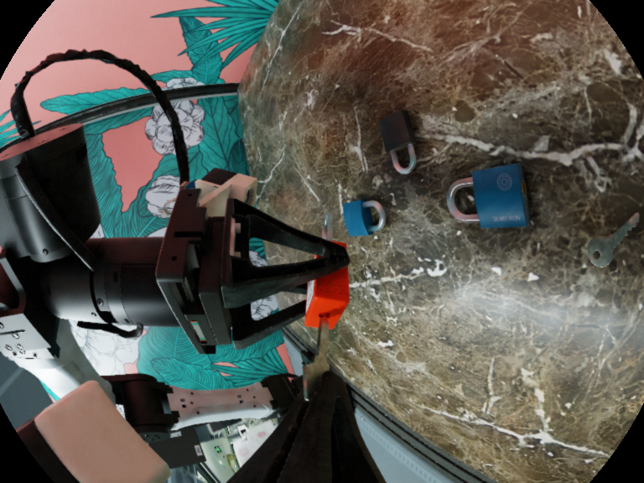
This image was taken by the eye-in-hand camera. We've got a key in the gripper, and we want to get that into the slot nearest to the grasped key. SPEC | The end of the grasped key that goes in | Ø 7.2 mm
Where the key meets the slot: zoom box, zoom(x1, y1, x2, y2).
zoom(290, 290, 390, 390)
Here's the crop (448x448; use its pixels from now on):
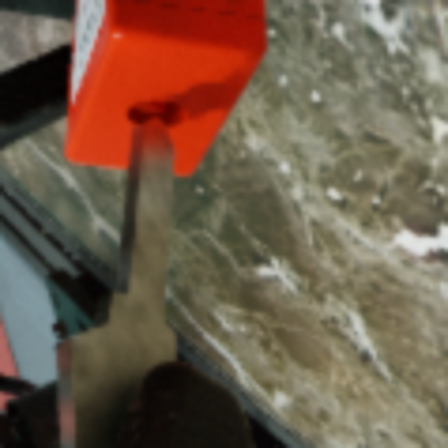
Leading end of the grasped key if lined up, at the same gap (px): (156, 124)
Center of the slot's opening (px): (157, 114)
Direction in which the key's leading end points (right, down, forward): [0.07, -0.56, 0.82]
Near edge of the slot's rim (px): (157, 99)
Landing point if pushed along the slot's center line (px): (155, 113)
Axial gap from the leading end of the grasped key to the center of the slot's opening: 1.6 mm
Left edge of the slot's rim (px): (125, 113)
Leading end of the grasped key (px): (155, 123)
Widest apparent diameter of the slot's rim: 61 px
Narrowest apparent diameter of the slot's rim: 28 px

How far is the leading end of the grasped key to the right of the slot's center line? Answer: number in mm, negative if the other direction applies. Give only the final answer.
-0.2

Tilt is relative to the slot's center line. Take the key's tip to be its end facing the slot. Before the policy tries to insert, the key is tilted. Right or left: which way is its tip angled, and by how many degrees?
Right, 3 degrees

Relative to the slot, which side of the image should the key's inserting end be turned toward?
Left

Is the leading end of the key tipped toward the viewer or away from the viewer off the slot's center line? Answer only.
Away

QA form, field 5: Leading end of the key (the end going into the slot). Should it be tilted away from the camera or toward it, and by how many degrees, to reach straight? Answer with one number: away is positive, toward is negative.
-10°

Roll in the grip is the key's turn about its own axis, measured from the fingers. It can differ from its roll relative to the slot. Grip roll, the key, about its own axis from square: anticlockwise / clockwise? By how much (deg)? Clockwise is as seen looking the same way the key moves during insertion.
Can't tell exactly from this view: probably between 15 degrees clockwise and 18 degrees anticlockwise. I'd look again from closer, or from another side.
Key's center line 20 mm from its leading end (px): (144, 248)
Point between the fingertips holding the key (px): (168, 383)
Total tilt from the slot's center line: 11 degrees
